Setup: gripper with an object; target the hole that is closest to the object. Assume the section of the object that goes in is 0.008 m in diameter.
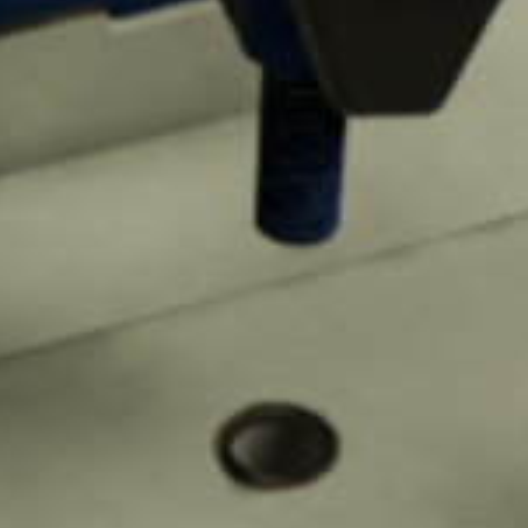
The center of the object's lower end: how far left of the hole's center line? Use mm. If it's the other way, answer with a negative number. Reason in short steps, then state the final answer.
Bottom at [296, 224], hole at [276, 445]
Gap along the axis ≈ 23.2 mm
Pushed straight in, it lands at [292, 407]
Its miss has a component of 15.6 px right
Scale that way ≈ 9.99 px/mm
Offset = 15.6 / 9.99 = 1.6 mm
So: -1.6
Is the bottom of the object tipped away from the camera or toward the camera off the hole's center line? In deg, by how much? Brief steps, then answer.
If it were straight, the object would be seen about 54° from end-on
It's seen about 55° from end-on
Its upper end leans 55 - 54 = 1° away from the camera, so its bottom points toward the camera
So: Toward, 1°
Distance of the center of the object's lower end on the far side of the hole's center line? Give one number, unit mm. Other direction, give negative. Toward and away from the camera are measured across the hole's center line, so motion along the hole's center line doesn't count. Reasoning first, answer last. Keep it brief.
Bottom at [296, 224], hole at [276, 445]
Gap along the axis ≈ 23.2 mm
Pushed straight in, it lands at [292, 407]
Its miss has a component of 38.5 px away from the camera
Scale that way ≈ 6.65 px/mm
Offset = 38.5 / 6.65 = 5.8 mm
So: 5.8
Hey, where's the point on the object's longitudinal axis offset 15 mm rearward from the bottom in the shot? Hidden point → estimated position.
[304, 89]
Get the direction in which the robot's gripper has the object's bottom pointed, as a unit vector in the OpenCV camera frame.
[0.03, 0.79, 0.61]
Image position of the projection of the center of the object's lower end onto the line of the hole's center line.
[278, 261]
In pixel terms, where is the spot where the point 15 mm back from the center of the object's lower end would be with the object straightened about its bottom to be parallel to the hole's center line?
[299, 91]
